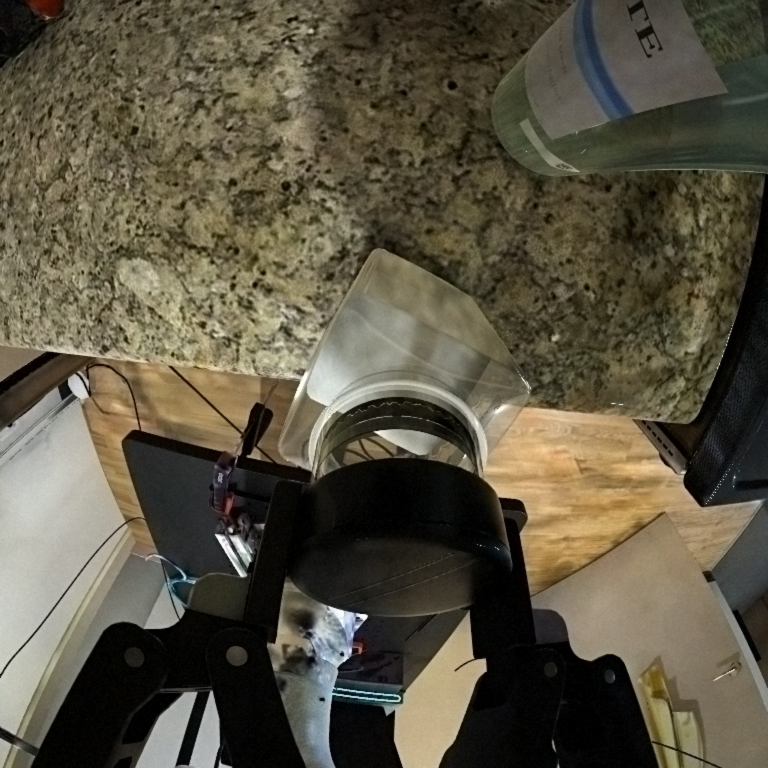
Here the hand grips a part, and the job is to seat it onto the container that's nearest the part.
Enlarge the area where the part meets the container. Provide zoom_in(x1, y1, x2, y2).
zoom_in(250, 320, 590, 660)
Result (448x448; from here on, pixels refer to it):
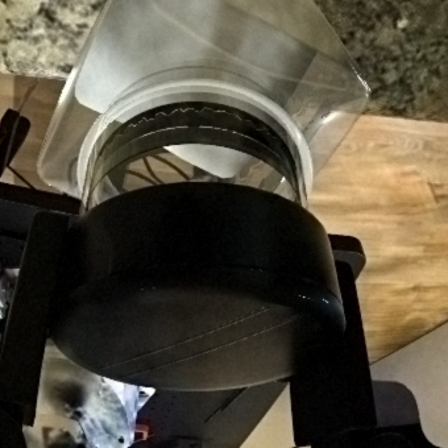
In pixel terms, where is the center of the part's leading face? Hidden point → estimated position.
[196, 265]
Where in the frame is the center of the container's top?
[194, 234]
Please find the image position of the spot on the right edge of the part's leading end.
[326, 261]
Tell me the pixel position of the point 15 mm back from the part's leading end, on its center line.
[196, 331]
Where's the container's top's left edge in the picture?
[78, 230]
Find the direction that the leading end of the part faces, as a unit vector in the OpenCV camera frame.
[0.02, -0.61, 0.79]
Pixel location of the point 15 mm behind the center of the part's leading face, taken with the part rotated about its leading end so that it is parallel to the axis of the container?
[195, 324]
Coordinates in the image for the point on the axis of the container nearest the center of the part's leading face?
[193, 252]
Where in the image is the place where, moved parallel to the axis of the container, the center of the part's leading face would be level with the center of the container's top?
[196, 247]
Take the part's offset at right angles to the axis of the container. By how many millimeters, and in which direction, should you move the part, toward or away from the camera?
3.9 mm toward the camera
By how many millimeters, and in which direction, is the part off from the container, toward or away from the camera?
3.9 mm away from the camera
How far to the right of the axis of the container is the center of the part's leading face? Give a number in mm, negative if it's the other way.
0.6
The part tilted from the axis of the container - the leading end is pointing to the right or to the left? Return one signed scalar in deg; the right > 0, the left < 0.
-1.1
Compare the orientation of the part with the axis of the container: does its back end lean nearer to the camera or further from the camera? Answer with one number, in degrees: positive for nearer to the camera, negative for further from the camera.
-10.7
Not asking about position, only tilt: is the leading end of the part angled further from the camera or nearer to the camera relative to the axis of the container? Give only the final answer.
nearer
